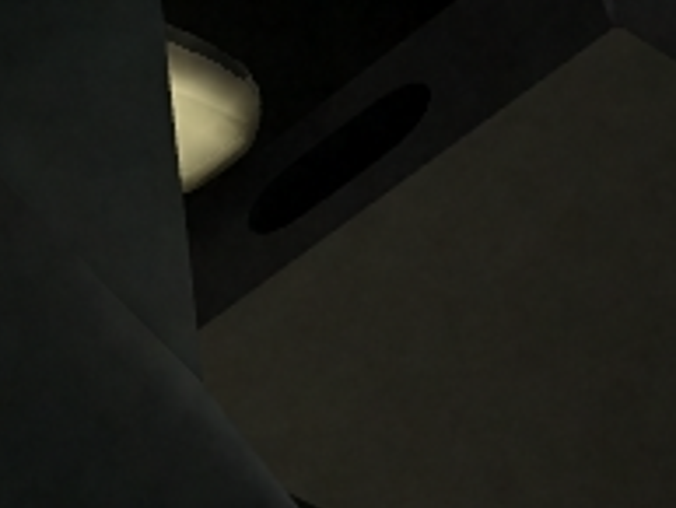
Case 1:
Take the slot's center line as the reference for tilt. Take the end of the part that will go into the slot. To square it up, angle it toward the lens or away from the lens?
Toward the lens
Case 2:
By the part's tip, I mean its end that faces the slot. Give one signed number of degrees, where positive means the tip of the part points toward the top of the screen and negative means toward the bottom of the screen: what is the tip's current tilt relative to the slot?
3
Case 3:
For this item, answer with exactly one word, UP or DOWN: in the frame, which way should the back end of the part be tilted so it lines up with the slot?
UP
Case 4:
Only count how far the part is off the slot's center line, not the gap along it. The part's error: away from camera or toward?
Away from the camera.
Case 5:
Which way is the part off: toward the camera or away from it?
Away from the camera, 10.0 mm.
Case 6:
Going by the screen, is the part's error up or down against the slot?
The error is down on the screen.
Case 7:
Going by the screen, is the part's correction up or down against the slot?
The correction is up on the screen.
